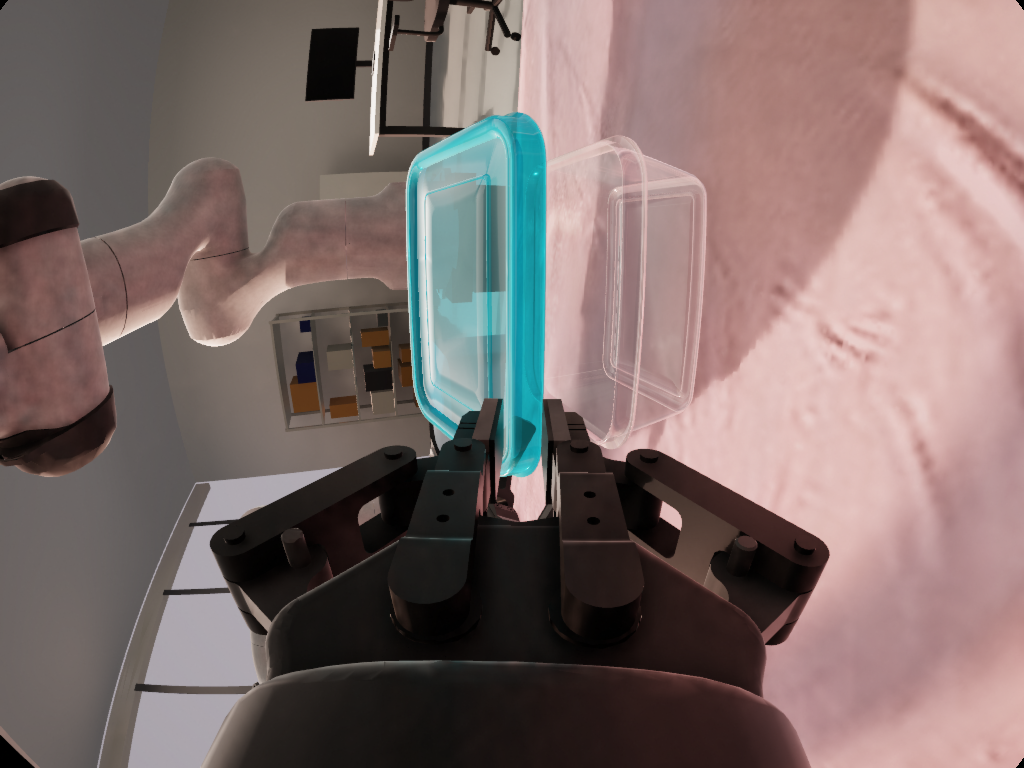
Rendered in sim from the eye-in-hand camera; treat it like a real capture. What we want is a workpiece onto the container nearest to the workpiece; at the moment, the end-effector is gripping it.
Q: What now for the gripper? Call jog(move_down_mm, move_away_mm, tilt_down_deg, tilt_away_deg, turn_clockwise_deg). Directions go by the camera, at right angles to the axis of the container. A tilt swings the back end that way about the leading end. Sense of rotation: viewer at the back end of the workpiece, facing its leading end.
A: jog(-0.7, 1.0, -2, 13, 0)
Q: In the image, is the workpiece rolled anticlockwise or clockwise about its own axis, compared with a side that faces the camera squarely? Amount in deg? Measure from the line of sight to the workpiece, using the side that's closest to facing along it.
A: 7° clockwise
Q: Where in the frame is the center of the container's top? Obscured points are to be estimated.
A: (563, 289)
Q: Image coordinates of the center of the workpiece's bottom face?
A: (469, 294)
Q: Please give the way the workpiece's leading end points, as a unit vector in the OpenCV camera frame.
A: [0.84, -0.17, 0.52]
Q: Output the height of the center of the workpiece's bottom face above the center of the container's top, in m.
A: 0.0471
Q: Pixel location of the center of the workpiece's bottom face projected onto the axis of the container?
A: (468, 292)
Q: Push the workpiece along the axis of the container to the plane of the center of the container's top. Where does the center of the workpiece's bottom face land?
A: (564, 291)
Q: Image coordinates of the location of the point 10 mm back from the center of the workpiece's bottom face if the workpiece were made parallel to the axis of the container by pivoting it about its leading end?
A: (447, 295)
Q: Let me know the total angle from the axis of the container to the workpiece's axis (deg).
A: 13
